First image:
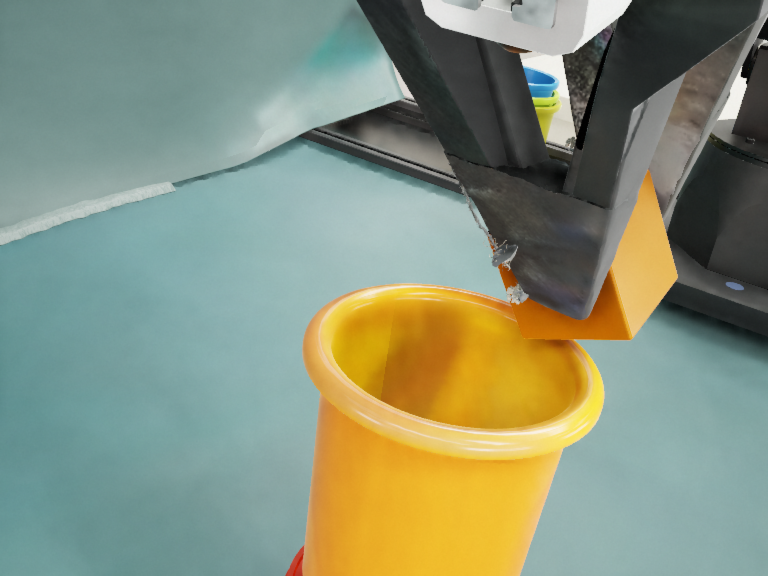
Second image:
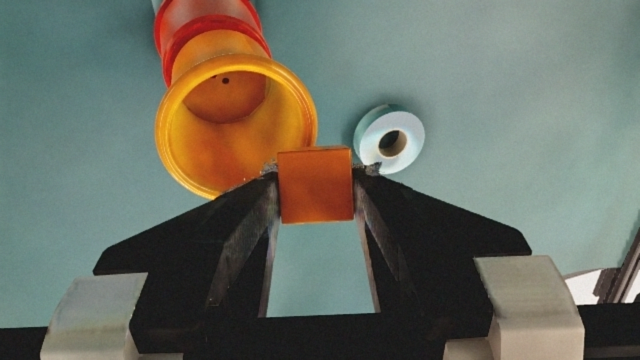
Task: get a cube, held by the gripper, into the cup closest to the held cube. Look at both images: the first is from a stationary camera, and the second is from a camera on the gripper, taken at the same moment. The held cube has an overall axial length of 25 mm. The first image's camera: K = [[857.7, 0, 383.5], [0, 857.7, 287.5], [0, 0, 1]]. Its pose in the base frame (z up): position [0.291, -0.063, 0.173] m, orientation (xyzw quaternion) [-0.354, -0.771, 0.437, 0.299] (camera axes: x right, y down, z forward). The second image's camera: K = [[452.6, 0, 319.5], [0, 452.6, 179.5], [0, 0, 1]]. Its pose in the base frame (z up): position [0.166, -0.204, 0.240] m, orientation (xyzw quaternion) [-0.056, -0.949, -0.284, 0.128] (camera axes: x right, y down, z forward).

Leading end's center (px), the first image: [600, 309]
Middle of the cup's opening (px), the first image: [454, 348]
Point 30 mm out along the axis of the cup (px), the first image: [485, 207]
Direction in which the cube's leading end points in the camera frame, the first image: [0.35, 0.87, 0.34]
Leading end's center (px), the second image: [315, 178]
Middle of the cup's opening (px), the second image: [241, 136]
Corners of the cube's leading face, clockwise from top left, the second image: [281, 148], [345, 144], [348, 207], [285, 211]
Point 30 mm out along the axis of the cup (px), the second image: [254, 179]
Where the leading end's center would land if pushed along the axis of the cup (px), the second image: [310, 167]
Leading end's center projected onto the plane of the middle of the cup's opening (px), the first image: [590, 342]

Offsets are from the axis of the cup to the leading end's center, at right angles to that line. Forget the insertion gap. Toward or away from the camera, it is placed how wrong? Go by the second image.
Too far away from the camera

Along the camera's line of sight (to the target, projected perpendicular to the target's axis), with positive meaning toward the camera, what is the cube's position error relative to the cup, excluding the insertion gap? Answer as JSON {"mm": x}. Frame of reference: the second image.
{"mm": -24.3}

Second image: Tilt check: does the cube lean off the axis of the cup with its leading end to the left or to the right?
Right

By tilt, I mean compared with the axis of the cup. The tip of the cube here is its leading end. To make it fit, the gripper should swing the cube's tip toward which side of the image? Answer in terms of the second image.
Left

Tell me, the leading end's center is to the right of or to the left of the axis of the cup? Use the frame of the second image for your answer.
Right

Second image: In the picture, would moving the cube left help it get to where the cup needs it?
Yes

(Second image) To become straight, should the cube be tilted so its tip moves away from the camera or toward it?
It should be tilted so its tip moves toward the camera.
